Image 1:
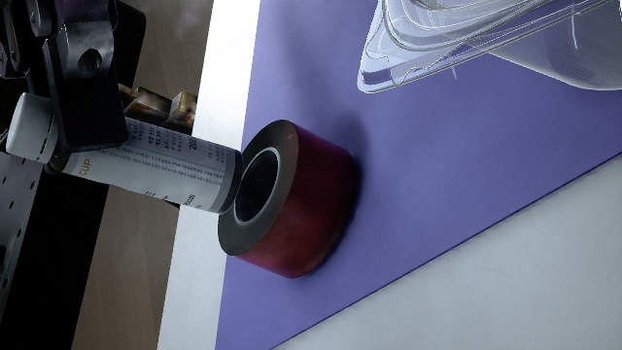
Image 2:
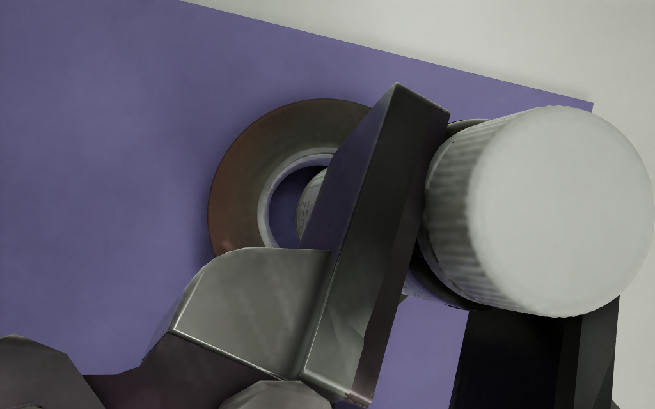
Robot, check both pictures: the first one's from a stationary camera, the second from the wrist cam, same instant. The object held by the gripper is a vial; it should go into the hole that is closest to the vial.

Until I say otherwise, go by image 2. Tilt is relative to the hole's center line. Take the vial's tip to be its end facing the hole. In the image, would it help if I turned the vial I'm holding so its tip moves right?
Yes
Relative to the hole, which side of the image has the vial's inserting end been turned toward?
Left
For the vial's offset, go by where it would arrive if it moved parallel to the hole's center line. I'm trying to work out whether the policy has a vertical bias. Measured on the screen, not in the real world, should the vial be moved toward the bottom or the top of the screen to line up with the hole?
Top
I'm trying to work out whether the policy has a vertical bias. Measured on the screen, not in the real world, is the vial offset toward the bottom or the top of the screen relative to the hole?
Bottom
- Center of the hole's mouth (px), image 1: (256, 186)
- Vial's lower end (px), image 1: (232, 183)
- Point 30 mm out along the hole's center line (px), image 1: (183, 154)
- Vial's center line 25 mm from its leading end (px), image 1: (165, 164)
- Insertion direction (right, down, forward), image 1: [0.82, 0.37, 0.45]
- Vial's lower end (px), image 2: (349, 219)
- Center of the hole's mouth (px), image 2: (325, 213)
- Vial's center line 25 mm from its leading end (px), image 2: (388, 218)
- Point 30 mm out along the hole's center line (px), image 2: (336, 209)
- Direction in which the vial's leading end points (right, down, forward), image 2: [-0.24, 0.03, 0.97]
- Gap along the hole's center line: 7 mm
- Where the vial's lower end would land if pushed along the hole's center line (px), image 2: (345, 220)
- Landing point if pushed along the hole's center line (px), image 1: (249, 190)
